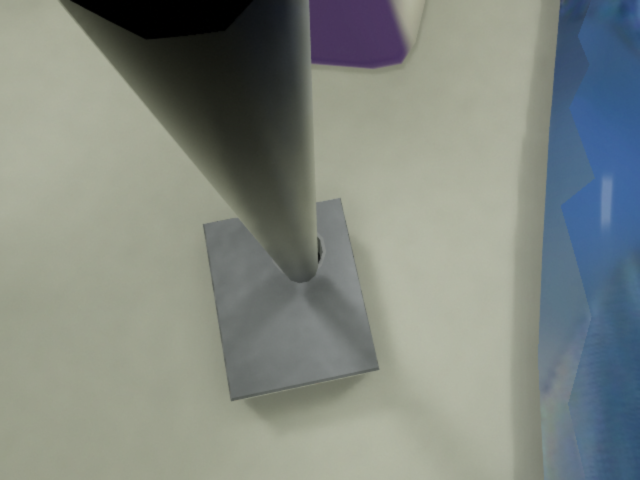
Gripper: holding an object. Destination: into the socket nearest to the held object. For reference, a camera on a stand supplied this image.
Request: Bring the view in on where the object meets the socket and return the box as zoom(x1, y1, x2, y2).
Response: zoom(250, 180, 400, 330)
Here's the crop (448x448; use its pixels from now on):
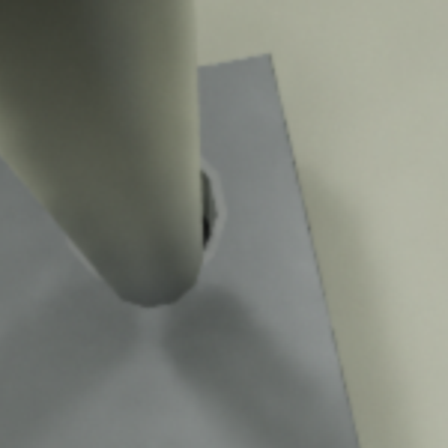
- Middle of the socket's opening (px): [144, 210]
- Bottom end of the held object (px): [150, 255]
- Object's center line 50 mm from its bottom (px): [118, 171]
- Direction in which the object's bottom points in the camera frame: [0.00, 0.14, 0.99]
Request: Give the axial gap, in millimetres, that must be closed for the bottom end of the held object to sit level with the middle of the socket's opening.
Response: Hard to tell from nearly end-on: roughly 2 to 18 mm. A look from the side would settle it.
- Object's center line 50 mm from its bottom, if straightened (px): [132, 54]
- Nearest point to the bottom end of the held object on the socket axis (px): [140, 177]
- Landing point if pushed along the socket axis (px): [153, 283]
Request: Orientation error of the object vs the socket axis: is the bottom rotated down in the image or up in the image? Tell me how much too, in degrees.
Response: Up, 7°
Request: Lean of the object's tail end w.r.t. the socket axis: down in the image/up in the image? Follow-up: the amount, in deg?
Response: Down, 7°
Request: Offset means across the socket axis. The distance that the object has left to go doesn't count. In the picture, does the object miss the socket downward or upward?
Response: It misses downward in the picture.
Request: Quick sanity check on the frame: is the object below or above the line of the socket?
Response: Below
